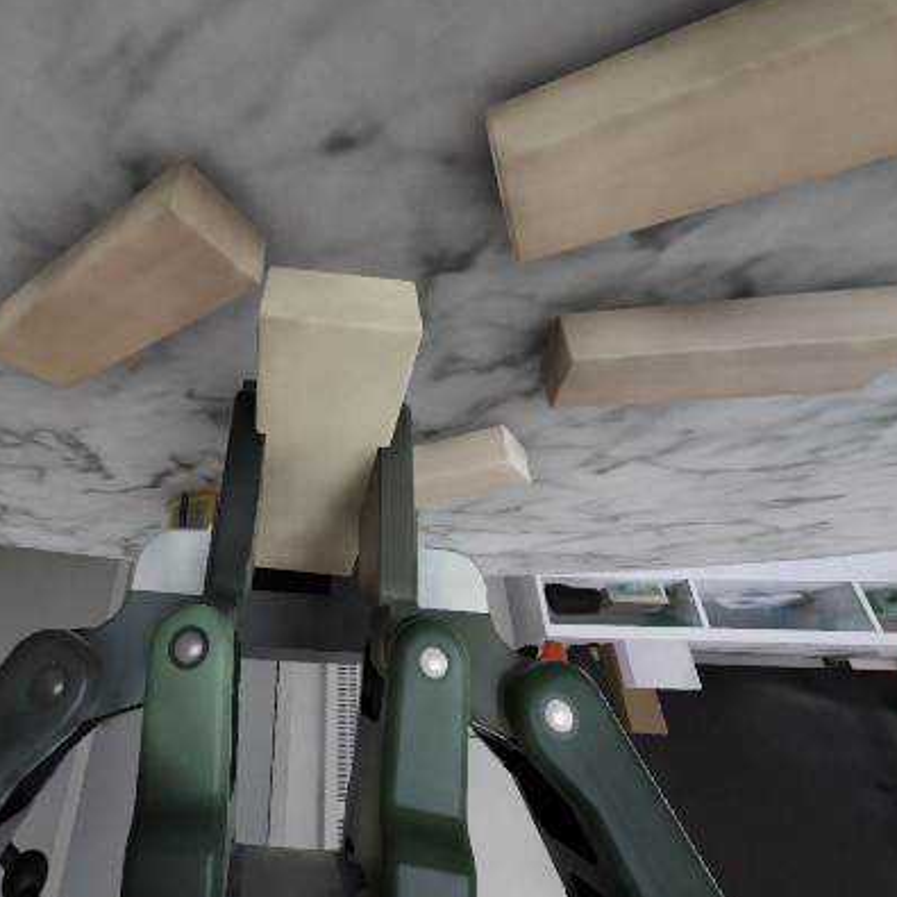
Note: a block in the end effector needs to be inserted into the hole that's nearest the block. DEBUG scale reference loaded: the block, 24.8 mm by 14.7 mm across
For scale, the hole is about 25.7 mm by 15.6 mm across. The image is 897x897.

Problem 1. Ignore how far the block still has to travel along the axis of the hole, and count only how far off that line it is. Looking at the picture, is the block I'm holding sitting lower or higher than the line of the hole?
higher
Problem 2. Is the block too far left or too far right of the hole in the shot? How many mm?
Right, 2.2 mm
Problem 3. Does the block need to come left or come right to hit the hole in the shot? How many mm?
Left, 2.2 mm
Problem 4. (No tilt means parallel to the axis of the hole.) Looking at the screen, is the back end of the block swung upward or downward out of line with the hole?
upward
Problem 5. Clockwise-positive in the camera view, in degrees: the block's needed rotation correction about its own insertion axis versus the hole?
-2°
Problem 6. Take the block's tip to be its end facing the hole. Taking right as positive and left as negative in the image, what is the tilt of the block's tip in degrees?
-2°
